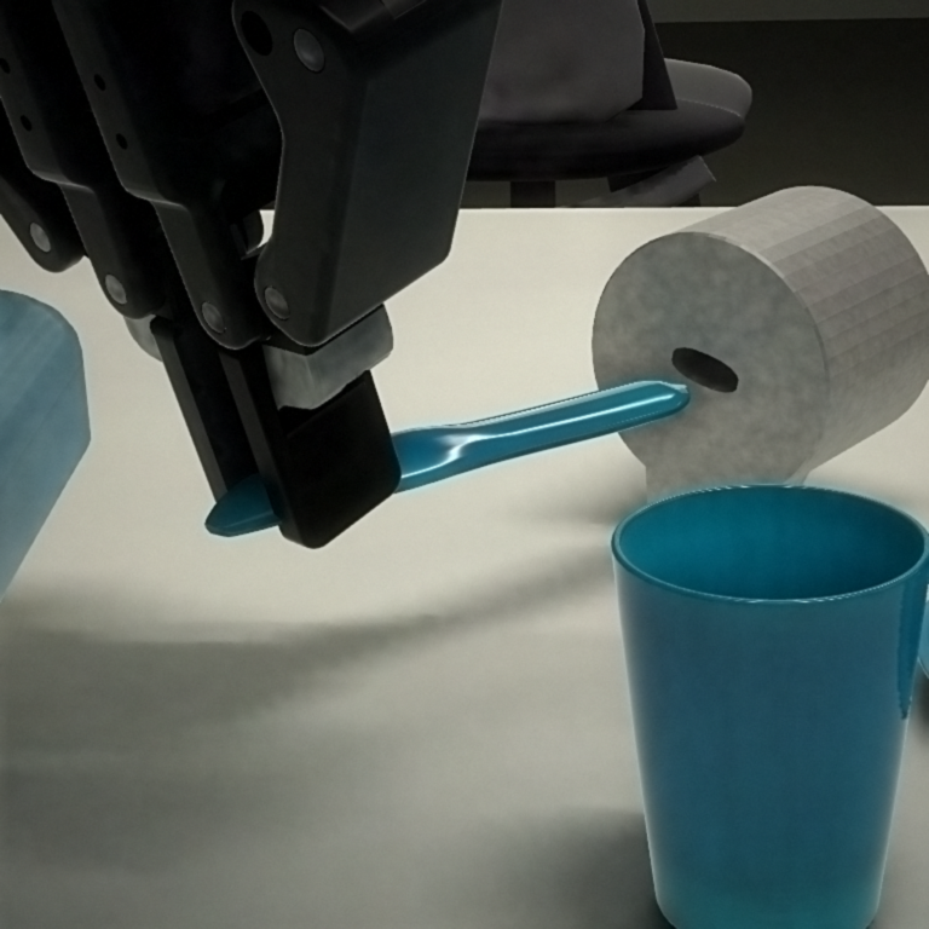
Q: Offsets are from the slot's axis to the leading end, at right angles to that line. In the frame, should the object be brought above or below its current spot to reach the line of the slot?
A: Above
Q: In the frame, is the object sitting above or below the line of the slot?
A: Below
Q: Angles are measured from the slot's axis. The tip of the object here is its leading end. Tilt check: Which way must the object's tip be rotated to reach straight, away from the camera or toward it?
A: The tip must be rotated 8° away from the camera.
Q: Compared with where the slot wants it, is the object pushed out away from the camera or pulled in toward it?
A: Pushed out
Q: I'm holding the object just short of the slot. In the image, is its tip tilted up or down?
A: Down
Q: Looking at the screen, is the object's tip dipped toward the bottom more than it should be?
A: Yes
